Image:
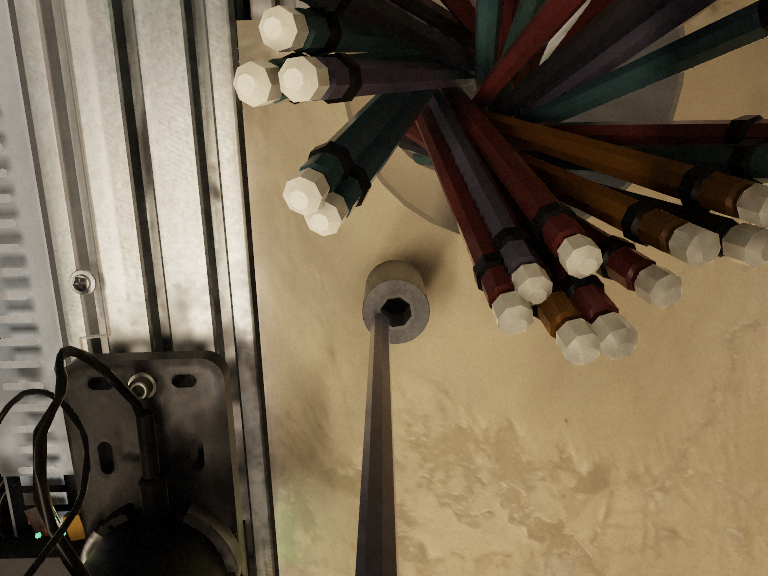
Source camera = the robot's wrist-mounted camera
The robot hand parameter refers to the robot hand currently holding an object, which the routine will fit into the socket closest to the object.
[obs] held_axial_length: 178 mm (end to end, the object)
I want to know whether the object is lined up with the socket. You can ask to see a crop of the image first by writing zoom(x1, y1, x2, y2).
zoom(330, 270, 450, 390)
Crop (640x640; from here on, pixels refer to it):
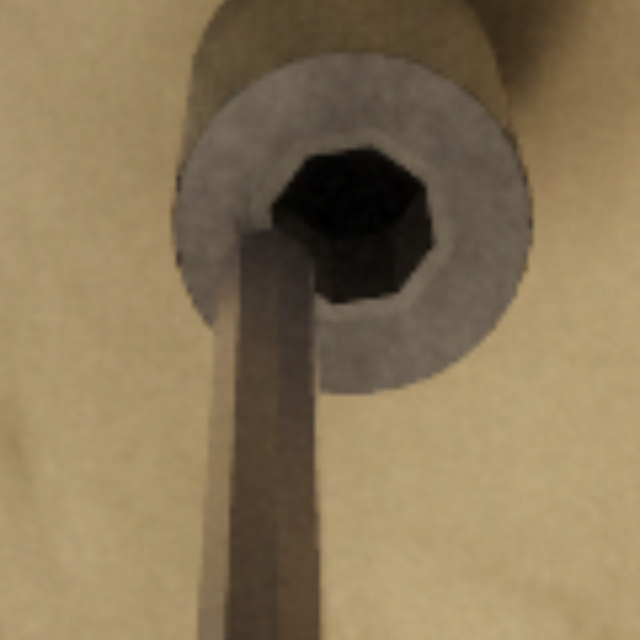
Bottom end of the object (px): (267, 270)
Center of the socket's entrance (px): (352, 225)
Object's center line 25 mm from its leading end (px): (266, 375)
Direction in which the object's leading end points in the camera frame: [0.00, -0.23, 0.97]
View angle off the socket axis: 15.9°
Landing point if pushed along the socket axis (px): (267, 261)

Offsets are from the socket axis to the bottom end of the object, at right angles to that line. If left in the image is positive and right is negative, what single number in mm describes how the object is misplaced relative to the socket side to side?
+6.4 mm

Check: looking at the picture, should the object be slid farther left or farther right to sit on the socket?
Farther right

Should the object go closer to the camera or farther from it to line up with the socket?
Closer

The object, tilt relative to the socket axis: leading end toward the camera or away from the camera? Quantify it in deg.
Away, 0.6°
